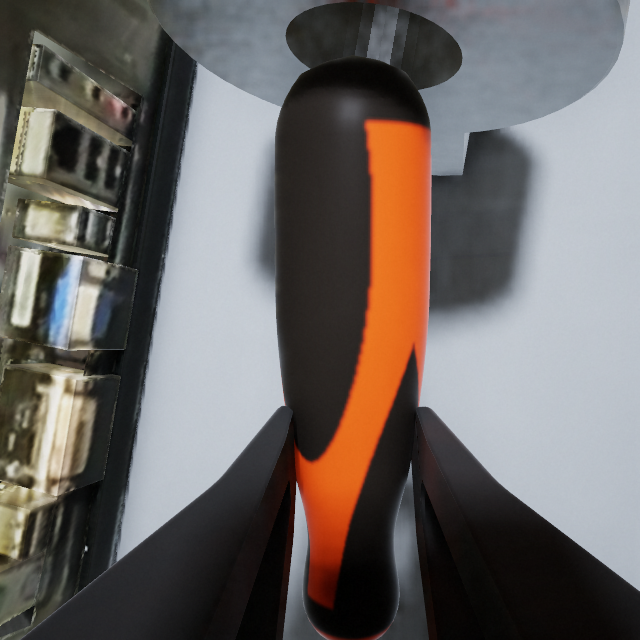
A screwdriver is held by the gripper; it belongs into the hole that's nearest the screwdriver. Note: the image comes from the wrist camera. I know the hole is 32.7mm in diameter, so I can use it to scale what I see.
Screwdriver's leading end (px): (352, 55)
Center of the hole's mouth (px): (372, 53)
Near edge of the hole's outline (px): (382, 4)
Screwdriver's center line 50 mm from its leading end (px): (352, 320)
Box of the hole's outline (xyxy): [285, 2, 461, 91]
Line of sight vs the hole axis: 65°
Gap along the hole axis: 1 mm
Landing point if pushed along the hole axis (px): (353, 50)
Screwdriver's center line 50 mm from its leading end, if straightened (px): (306, 320)
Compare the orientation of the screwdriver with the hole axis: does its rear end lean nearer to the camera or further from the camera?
Further
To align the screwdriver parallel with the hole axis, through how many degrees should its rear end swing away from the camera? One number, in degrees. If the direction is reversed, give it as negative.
-10
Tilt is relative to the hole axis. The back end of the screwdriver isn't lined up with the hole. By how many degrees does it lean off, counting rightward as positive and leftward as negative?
+10°
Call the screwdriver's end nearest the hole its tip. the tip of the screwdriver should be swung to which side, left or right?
right
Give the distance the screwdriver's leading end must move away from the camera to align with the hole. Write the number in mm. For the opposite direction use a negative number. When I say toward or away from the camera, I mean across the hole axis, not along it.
0
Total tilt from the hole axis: 14°
